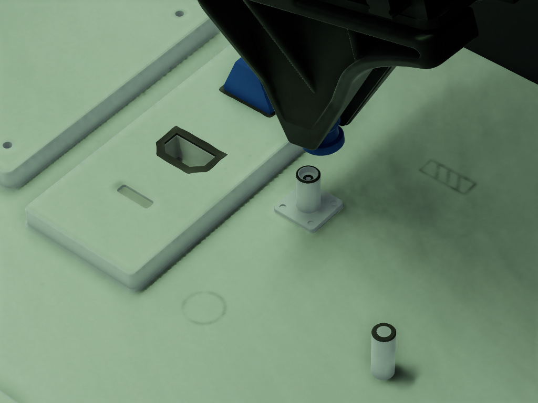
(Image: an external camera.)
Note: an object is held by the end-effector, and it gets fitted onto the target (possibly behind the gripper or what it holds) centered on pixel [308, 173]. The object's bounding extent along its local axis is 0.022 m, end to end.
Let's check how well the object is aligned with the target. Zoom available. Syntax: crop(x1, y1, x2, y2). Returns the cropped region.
crop(270, 100, 370, 200)
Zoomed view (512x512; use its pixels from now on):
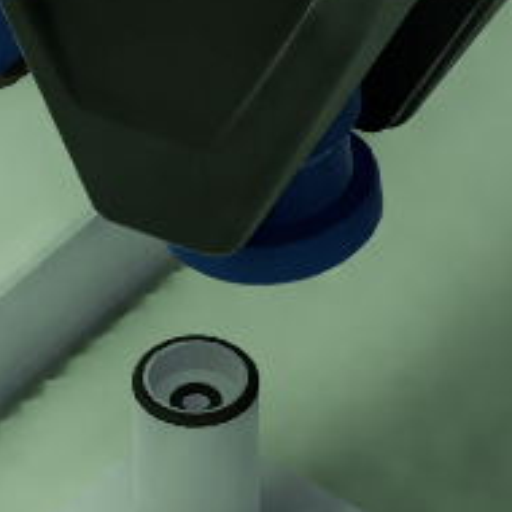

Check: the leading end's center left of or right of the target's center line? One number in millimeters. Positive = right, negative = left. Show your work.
Leading end at (272, 218), target at (195, 376)
Gap along the axis ≈ 8.8 mm
Pushed straight on, it lands at (272, 314)
Its miss has a component of 76.9 px right
Scale that way ≈ 15.22 px/mm
Offset = 76.9 / 15.22 = 5.1 mm
Final answer: 5.1

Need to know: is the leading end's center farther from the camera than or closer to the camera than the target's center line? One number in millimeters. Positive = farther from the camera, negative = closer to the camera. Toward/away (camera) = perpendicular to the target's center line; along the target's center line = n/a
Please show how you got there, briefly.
Leading end at (272, 218), target at (195, 376)
Gap along the axis ≈ 8.8 mm
Pushed straight on, it lands at (272, 314)
Its miss has a component of 61.4 px farther from the camera
Scale that way ≈ 10.65 px/mm
Offset = 61.4 / 10.65 = 5.8 mm
Final answer: 5.8

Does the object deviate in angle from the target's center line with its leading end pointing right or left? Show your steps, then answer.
Leading end at (272, 218)
10 mm back along its center line: (256, 98)
If it were straight, that would be at (271, 106)
The difference has a component of 14.8 px left
At about 15.47 px/mm, that's 14.8 / 15.47 = 1.0 mm
Its top leans asin(1.0 / 10) = 6° that way, so its leading end points right
Final answer: Right

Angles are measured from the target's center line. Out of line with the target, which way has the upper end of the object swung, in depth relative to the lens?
Away from the lens

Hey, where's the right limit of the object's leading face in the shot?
(385, 208)

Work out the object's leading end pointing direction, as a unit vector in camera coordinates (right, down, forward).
[0.11, 0.76, 0.64]

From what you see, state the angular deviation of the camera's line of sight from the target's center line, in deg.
45°

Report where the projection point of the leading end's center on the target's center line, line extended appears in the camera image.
(194, 279)
